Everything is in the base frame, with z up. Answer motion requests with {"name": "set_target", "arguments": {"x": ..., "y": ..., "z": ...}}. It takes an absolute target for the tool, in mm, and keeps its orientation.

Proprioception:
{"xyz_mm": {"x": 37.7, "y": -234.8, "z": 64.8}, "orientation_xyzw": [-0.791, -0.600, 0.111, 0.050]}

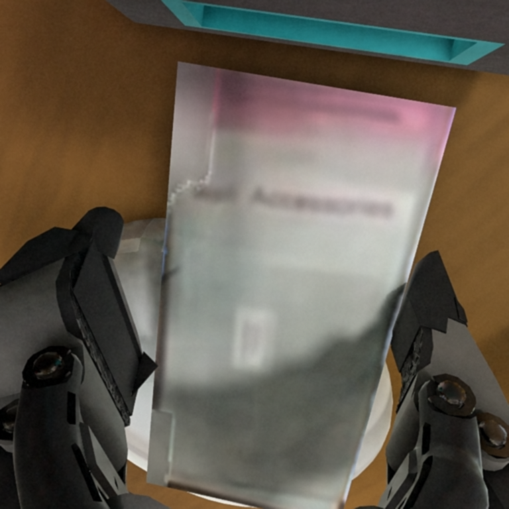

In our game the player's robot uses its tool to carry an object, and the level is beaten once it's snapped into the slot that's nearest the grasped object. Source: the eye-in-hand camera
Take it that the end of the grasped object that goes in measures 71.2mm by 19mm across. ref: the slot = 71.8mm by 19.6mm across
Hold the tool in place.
{"name": "set_target", "arguments": {"x": 37.7, "y": -234.8, "z": 64.8}}
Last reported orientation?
[-0.791, -0.600, 0.111, 0.050]
